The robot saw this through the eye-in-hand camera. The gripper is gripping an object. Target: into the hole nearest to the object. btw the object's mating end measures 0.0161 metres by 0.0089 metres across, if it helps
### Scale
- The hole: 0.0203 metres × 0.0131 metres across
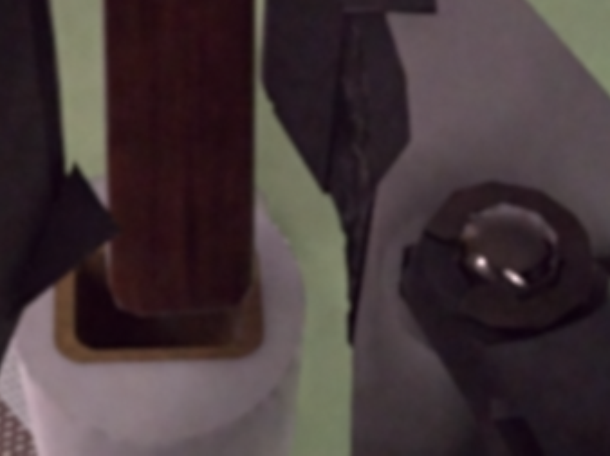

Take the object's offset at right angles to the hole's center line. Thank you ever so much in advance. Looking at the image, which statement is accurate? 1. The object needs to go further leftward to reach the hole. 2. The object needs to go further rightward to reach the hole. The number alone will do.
1
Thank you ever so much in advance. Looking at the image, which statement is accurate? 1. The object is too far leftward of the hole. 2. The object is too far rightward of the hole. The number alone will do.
2
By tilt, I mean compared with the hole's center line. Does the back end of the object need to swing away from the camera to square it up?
No
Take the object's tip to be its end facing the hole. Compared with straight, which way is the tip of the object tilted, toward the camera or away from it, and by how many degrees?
Toward the camera, 8°
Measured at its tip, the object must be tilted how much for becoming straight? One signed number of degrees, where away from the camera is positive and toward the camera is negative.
+8°
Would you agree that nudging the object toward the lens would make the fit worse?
Yes
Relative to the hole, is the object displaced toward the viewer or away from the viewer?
Toward the viewer
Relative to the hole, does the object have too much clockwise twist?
No.
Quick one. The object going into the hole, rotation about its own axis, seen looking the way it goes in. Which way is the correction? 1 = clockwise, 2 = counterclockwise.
1
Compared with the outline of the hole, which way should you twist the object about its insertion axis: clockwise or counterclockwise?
Twist it clockwise.
